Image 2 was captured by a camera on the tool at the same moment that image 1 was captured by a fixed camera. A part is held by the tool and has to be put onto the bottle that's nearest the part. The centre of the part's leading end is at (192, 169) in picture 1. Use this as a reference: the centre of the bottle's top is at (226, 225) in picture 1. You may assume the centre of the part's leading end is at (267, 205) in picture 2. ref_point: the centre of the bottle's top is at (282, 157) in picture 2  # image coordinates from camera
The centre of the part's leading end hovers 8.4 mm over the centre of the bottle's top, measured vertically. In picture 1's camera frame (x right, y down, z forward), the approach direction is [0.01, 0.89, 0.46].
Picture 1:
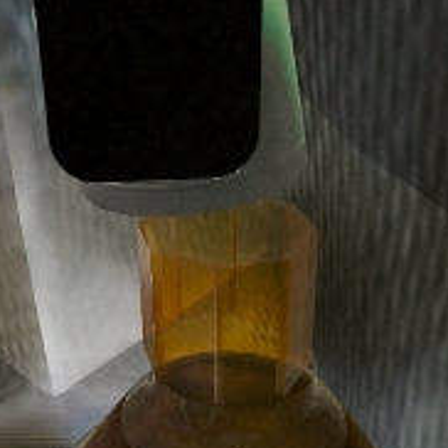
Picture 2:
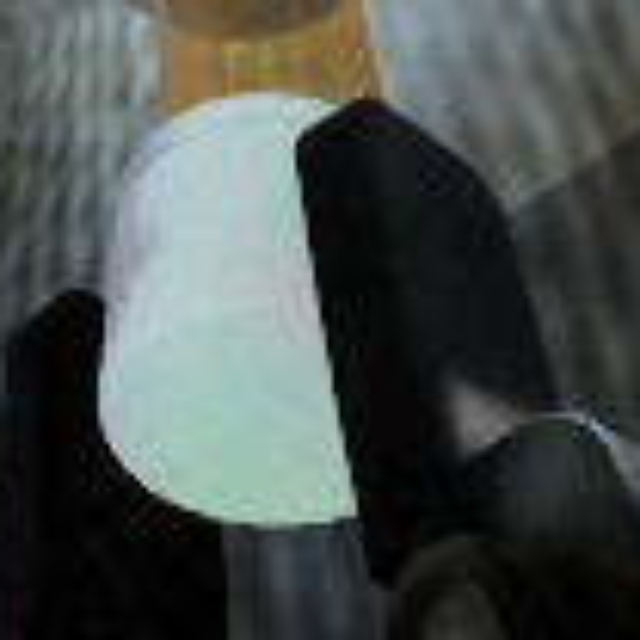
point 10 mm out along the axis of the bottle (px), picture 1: (226, 158)
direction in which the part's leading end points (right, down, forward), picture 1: [0.14, 0.88, 0.46]
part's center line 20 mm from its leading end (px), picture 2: (273, 386)
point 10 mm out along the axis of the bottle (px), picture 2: (294, 238)
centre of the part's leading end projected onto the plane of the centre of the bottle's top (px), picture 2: (258, 137)
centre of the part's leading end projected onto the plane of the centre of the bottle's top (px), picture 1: (194, 225)
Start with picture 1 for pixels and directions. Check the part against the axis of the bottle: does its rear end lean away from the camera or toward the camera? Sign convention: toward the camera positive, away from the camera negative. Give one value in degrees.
0.6
